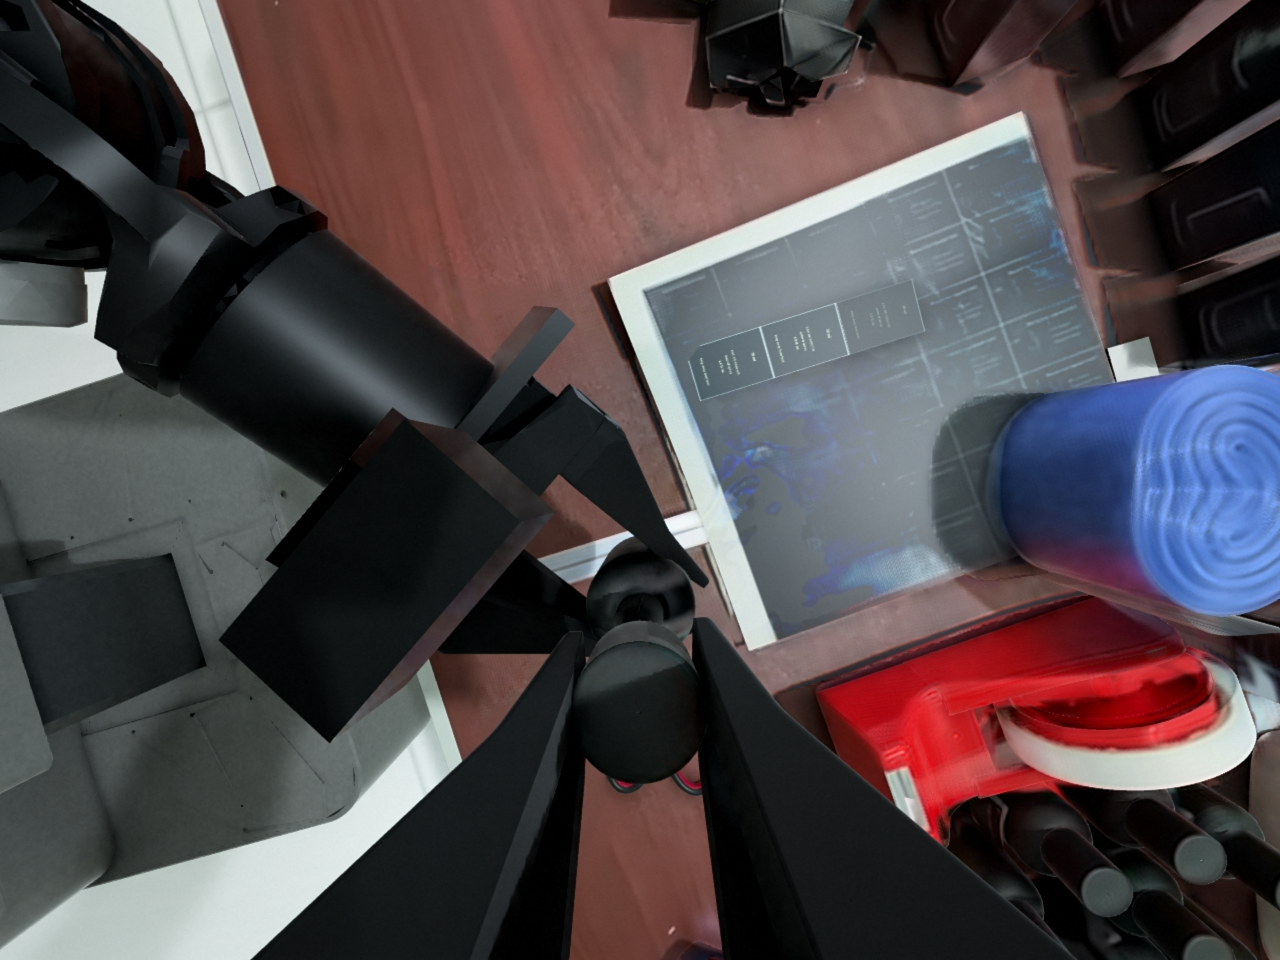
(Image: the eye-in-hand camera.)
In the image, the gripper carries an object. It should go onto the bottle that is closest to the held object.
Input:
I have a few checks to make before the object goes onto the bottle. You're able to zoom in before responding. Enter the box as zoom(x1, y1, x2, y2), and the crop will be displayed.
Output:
zoom(560, 540, 800, 780)
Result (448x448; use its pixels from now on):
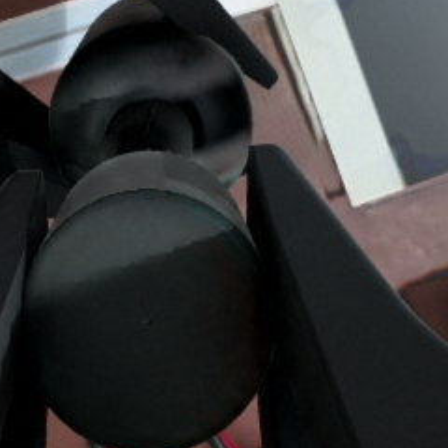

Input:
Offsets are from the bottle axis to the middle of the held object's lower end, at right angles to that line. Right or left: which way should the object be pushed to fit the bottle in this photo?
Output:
It should be pushed to the left.

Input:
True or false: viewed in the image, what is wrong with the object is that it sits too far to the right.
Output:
True

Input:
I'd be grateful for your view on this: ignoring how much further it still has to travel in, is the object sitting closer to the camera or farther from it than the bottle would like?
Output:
closer

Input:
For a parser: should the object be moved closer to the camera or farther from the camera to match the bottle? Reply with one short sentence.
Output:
It should be moved farther from the camera.

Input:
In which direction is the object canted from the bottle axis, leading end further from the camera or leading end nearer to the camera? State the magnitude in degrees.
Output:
9° further

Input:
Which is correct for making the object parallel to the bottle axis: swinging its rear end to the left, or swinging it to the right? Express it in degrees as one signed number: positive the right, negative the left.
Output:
-1

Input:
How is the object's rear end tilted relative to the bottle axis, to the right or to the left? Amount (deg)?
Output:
1° right
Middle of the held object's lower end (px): (149, 251)
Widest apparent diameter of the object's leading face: 204 px
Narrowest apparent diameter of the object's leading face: 197 px
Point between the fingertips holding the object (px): (146, 205)
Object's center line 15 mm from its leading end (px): (148, 284)
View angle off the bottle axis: 17°
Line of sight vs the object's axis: 11°
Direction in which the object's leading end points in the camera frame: [0.01, 0.12, 0.99]
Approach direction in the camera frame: [0.05, -0.03, 1.00]
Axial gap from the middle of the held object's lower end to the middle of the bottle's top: 0.0420 m
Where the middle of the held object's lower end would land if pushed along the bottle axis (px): (163, 146)
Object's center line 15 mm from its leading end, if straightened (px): (142, 308)
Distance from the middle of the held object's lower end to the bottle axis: 0.0055 m
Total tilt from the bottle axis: 9°
